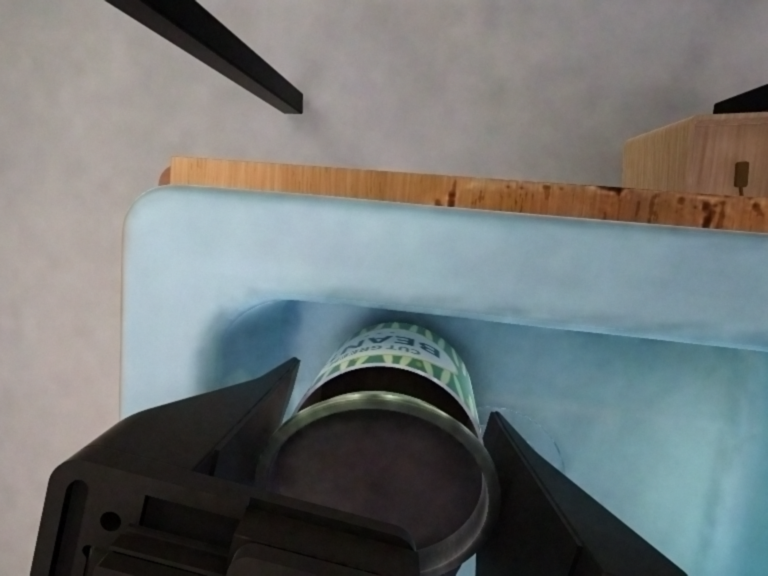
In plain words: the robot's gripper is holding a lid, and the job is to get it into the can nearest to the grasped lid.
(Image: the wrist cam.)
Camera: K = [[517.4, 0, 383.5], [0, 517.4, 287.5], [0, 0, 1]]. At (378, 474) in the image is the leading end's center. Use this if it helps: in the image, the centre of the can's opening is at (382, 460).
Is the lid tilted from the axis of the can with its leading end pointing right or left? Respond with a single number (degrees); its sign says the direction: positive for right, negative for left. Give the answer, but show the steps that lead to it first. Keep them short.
Leading end at (378, 474)
10 mm back along its center line: (375, 502)
If it were straight, that would be at (374, 494)
The difference has a component of 2.8 px right
At about 3.8 px/mm, that's 2.8 / 3.8 = 0.7 mm
Its back end leans asin(0.7 / 10) = 4° that way, so its leading end points left
Answer: -4
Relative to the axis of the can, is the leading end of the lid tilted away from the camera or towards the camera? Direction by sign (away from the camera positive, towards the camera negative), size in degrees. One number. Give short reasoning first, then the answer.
Leading end at (378, 474)
10 mm back along its center line: (375, 502)
If it were straight, that would be at (374, 494)
The difference has a component of 8.7 px away from the camera
At about 3.48 px/mm, that's 8.7 / 3.48 = 2.5 mm
Its back end leans asin(2.5 / 10) = 14° that way, so its leading end points towards the camera
Answer: -14
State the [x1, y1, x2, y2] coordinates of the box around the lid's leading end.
[278, 390, 481, 547]
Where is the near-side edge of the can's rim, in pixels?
(401, 368)
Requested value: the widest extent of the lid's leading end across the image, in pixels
204 px
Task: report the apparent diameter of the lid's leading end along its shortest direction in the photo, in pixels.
156 px
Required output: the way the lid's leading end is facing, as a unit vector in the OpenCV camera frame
[0.07, -0.40, 0.91]
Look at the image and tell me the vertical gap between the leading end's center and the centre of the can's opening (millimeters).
10.3 mm
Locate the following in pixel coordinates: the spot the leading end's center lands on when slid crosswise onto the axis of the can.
(378, 478)
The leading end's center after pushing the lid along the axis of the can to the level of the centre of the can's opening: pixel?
(382, 457)
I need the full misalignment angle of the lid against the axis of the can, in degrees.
15°
